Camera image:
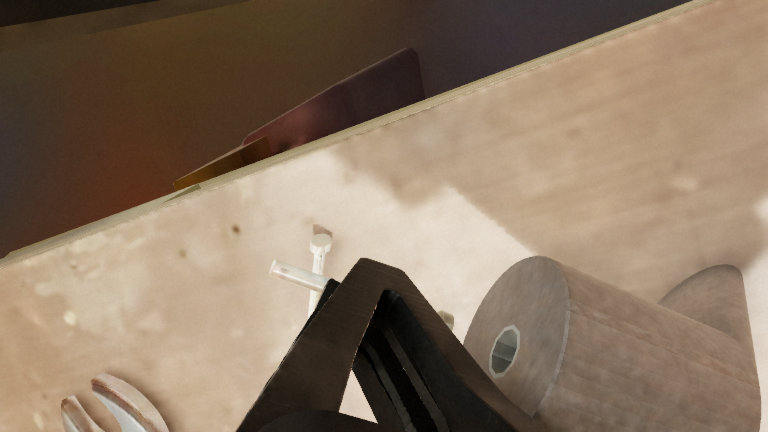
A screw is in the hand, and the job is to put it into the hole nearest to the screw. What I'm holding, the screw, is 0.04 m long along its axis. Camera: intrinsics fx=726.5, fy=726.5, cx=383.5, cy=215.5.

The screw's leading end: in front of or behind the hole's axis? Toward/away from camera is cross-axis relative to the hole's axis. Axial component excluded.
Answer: Behind

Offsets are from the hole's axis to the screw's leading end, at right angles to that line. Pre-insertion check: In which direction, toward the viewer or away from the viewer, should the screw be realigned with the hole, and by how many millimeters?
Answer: Toward the viewer, 6 mm

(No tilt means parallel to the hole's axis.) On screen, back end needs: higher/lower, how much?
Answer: Higher, 2°

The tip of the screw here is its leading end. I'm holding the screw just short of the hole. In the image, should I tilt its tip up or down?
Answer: Down

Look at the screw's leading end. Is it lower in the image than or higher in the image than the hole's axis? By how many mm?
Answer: 0 mm

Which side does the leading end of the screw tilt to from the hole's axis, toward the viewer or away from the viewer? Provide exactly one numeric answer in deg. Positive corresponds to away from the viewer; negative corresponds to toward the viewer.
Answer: 0

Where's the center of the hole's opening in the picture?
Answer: [504, 351]

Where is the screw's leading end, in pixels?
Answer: [447, 328]

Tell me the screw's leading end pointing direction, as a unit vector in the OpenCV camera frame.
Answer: [0.91, 0.35, 0.25]

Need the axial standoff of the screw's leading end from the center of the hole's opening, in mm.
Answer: 11

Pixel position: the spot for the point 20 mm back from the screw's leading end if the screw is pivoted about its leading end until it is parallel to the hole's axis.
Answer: [364, 296]

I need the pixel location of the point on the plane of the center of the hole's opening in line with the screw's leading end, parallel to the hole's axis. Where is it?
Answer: [493, 345]

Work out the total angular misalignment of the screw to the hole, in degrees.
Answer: 2
